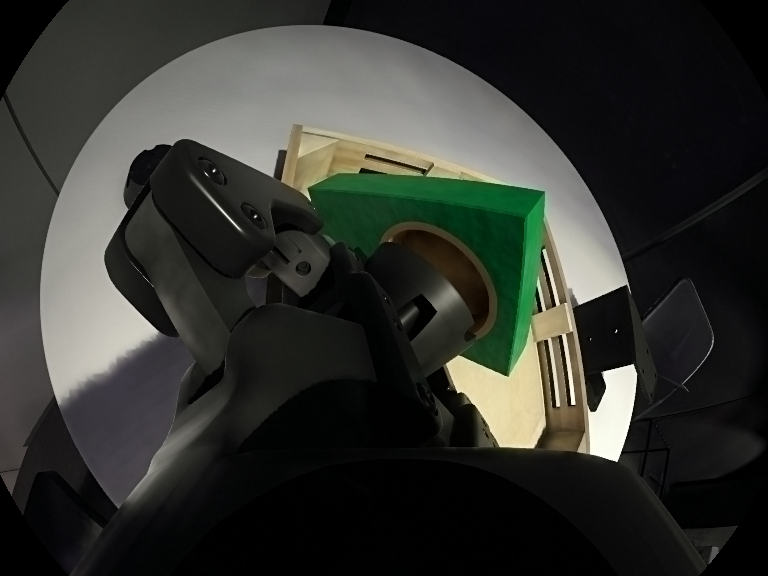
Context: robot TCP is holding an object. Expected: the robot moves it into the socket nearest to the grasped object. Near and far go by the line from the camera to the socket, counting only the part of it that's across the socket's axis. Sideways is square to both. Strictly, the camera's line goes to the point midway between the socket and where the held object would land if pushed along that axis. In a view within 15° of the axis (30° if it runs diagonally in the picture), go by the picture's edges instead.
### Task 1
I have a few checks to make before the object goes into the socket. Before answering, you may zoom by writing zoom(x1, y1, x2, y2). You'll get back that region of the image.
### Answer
zoom(340, 120, 590, 370)
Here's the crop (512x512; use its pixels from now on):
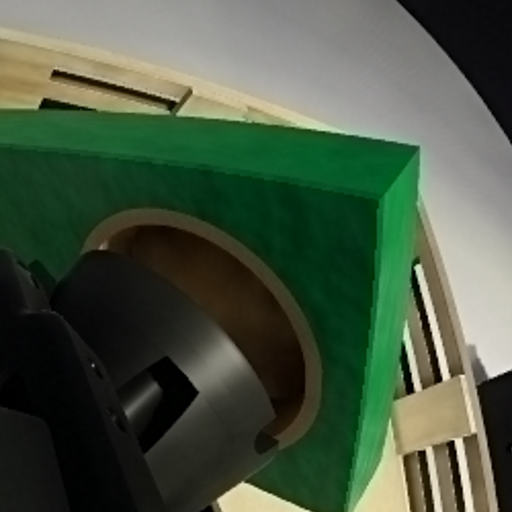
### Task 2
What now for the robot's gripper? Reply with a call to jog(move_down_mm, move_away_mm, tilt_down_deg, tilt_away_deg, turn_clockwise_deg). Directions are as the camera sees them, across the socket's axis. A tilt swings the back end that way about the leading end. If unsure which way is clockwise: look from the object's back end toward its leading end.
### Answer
jog(-0.4, 4.8, 2, -14, 0)
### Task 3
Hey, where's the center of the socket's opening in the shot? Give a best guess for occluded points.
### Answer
(188, 342)
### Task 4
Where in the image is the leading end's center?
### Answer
(168, 364)
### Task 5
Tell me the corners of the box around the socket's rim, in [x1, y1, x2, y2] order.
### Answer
[88, 224, 305, 442]
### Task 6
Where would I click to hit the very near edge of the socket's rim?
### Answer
(255, 274)
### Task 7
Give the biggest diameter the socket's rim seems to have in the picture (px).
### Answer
261
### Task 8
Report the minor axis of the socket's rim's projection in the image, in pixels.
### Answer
163
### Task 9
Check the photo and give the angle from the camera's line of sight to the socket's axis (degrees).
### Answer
52
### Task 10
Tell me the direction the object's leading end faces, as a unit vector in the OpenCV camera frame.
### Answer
[0.72, -0.63, 0.29]
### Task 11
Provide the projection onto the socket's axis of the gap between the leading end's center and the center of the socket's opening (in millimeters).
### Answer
12.0
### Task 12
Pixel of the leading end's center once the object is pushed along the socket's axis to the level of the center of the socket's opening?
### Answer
(198, 335)
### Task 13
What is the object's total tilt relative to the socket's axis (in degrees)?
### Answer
14
